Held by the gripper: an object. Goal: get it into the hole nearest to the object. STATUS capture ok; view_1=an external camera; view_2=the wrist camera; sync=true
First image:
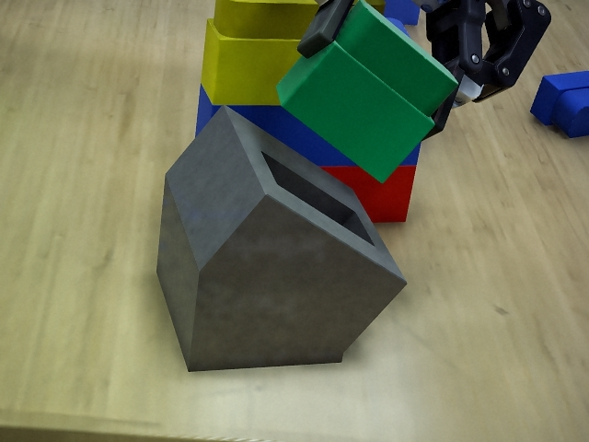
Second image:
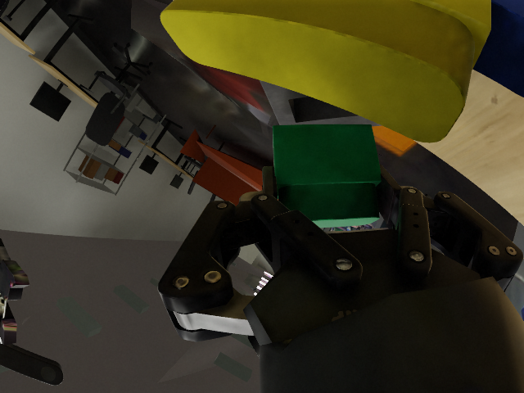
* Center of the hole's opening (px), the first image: [318, 198]
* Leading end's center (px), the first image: [328, 135]
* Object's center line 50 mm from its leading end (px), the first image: [397, 55]
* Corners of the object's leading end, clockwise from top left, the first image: [275, 86], [372, 161], [382, 184], [281, 106]
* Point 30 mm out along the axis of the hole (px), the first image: [358, 152]
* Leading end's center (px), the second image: [320, 136]
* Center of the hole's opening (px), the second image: [335, 106]
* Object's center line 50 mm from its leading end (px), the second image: [328, 210]
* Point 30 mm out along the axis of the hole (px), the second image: [341, 143]
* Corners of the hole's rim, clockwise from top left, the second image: [287, 99], [381, 89], [376, 114], [295, 122]
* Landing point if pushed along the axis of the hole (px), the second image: [315, 102]
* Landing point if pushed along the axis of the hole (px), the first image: [292, 176]
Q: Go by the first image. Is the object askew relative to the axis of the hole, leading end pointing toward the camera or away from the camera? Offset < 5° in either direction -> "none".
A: none
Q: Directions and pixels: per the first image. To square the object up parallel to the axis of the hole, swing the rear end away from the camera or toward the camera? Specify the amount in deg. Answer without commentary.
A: Toward, 1°
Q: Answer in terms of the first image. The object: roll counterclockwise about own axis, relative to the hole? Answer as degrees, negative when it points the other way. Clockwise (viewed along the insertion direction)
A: -13
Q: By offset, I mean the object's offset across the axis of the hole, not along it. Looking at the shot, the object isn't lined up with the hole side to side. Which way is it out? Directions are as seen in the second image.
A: Left
